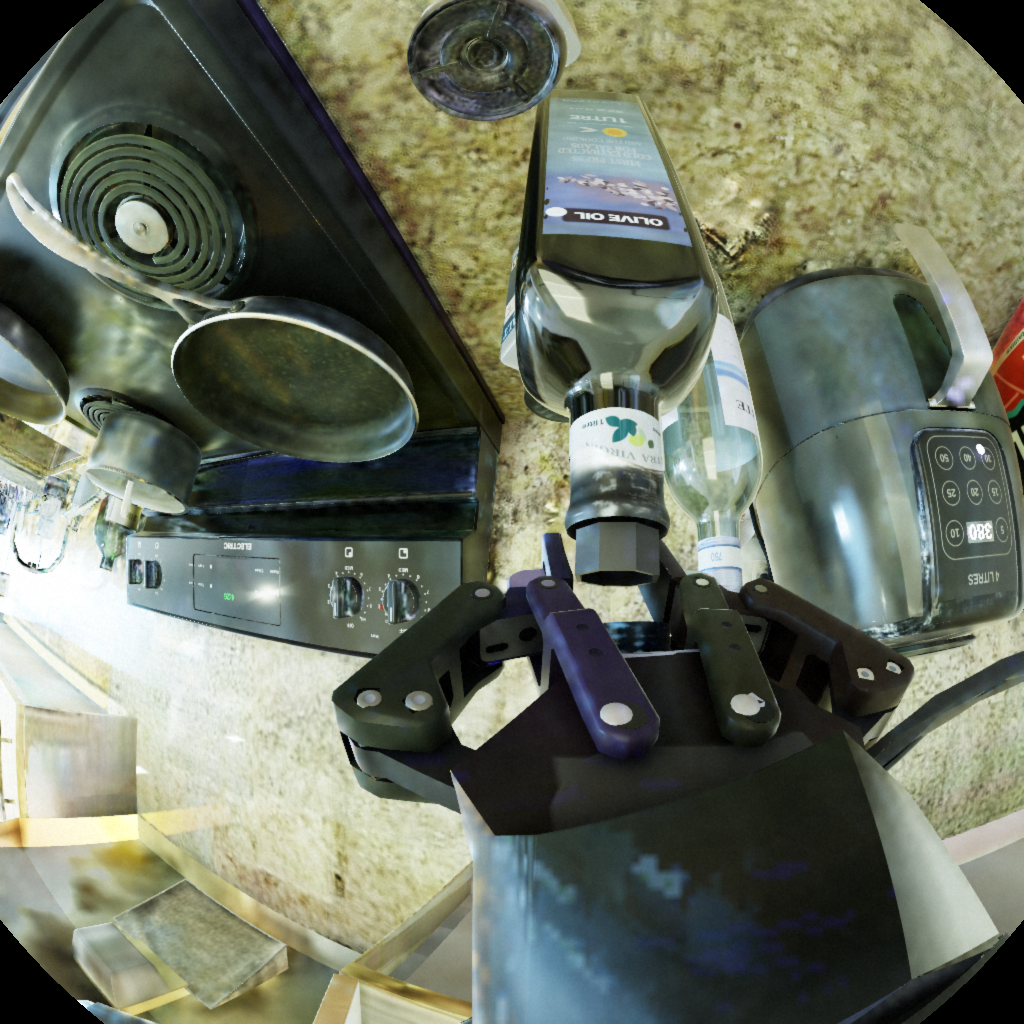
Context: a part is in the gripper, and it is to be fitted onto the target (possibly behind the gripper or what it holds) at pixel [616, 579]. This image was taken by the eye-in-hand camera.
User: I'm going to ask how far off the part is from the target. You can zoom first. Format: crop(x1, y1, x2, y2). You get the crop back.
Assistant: crop(520, 500, 660, 640)
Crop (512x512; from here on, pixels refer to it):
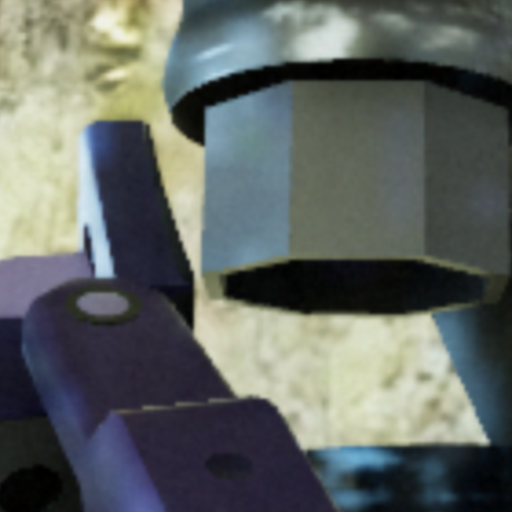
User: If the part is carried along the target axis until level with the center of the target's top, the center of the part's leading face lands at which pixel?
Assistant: [363, 301]
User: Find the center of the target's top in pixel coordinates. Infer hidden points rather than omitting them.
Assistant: [354, 288]
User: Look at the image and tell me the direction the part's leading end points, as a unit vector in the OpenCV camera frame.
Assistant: [0.02, -0.93, 0.36]
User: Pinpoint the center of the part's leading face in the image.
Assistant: [359, 468]
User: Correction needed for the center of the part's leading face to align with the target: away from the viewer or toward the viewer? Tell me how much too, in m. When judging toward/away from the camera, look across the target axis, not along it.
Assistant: Toward, 0.0053 m
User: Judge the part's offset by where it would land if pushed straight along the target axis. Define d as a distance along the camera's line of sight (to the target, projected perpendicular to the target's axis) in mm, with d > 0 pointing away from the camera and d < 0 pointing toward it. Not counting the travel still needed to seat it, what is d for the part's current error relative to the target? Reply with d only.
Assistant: 5.3
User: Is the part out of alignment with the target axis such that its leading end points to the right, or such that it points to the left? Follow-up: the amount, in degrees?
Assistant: Left, 3°
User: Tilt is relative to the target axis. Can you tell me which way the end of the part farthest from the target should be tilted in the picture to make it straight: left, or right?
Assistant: Left
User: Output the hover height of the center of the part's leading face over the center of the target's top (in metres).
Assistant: 0.0145 m
